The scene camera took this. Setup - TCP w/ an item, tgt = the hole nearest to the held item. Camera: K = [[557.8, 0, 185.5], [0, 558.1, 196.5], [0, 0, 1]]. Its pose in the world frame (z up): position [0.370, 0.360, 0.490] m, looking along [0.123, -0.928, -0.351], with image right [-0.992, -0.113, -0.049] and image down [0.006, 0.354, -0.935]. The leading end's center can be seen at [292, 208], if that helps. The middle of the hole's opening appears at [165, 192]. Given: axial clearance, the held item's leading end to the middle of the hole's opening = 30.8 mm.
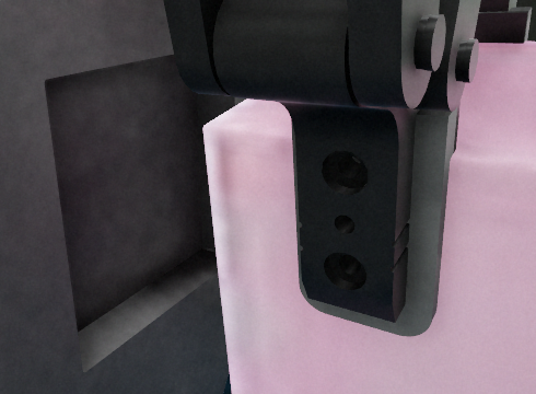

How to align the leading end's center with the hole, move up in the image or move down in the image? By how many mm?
down, 2.3 mm

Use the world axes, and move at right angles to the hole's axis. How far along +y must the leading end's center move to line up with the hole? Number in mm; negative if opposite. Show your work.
Move down in the image ≈ 2.3 mm, along [0.20, 0.36, -0.91]
Move farther from the camera ≈ -11.6 mm, along [-0.45, -0.79, -0.41]
y: 2.3 × 0.36 + -11.6 × -0.79 = 10.0 mm
Answer: 10.0

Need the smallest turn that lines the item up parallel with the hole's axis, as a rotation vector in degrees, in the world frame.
[0, 0, 0]

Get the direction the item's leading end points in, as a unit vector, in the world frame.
[0.87, -0.49, 0.01]

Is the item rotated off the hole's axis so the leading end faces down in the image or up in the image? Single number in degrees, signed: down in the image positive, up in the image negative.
0

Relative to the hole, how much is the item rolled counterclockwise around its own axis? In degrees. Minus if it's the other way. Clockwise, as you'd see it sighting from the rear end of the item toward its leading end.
7

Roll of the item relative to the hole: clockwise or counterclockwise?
counterclockwise

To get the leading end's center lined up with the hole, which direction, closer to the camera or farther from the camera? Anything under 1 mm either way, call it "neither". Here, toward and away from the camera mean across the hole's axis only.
closer

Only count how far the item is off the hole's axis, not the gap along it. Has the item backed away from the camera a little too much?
Yes

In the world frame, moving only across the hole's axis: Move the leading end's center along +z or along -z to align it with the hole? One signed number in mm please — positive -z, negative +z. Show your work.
Move down in the image ≈ 2.3 mm, along [0.20, 0.36, -0.91]
Move farther from the camera ≈ -11.6 mm, along [-0.45, -0.79, -0.41]
z: 2.3 × -0.91 + -11.6 × -0.41 = 2.7 mm
Answer: -2.7
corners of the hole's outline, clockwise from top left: [43, 79], [233, 42], [237, 257], [83, 373]
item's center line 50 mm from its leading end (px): [522, 255]
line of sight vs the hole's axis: 54°
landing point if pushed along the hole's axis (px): [191, 188]
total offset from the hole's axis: 11.8 mm
